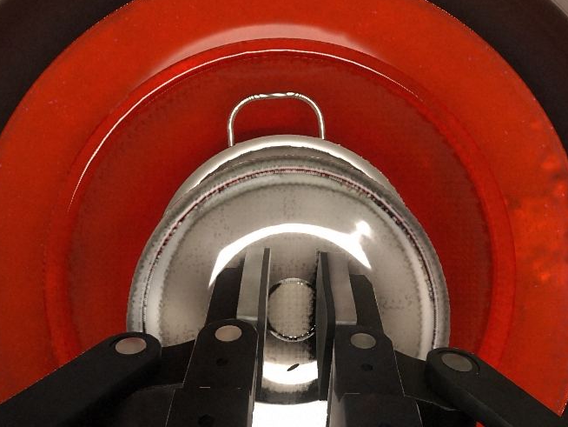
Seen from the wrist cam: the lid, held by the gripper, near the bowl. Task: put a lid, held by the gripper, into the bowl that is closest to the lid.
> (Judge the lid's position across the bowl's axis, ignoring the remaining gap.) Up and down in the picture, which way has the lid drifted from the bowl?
Down

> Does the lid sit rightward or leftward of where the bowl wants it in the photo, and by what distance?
Rightward, 1.5 mm

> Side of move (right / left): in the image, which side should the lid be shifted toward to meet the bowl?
Left

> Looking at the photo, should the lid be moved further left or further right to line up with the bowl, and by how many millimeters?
Further left, 1.5 mm

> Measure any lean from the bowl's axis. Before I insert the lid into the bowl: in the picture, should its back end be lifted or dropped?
Dropped

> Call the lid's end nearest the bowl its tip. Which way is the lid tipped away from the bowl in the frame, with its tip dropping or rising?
dropping

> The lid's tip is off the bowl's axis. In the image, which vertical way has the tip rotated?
Down
